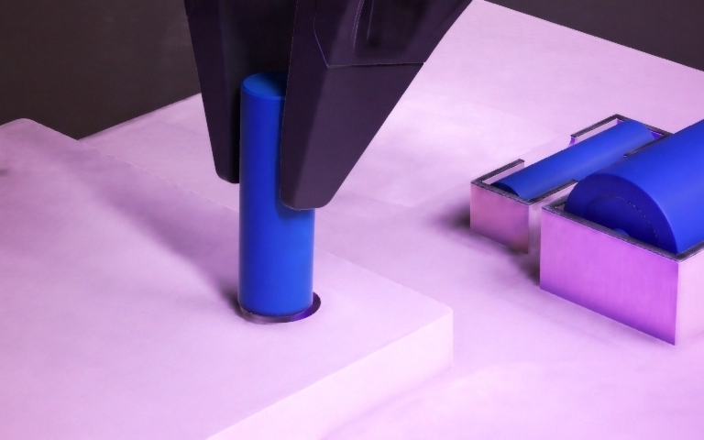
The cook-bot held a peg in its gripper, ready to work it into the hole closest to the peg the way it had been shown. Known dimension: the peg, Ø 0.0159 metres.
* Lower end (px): [275, 302]
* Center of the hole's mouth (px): [280, 302]
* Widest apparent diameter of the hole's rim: 81 px
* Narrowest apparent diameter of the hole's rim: 38 px
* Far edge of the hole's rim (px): [279, 283]
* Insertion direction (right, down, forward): [0.02, 0.90, 0.44]
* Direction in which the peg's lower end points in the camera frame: [-0.03, 0.91, 0.40]
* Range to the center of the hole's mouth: 48.7 cm
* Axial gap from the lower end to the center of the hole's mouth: 0.18 cm
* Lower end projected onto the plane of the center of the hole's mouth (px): [275, 310]
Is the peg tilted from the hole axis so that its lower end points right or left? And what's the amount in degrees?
3 deg left
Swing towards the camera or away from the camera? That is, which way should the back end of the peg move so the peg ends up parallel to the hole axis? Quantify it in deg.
2 deg towards
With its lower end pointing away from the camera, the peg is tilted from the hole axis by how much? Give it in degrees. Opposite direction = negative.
-2
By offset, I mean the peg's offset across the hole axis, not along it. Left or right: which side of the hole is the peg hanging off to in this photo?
left
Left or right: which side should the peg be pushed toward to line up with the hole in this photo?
right
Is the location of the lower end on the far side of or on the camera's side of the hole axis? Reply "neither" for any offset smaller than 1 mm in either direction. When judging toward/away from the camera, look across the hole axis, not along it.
Camera's side
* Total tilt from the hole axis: 4 deg
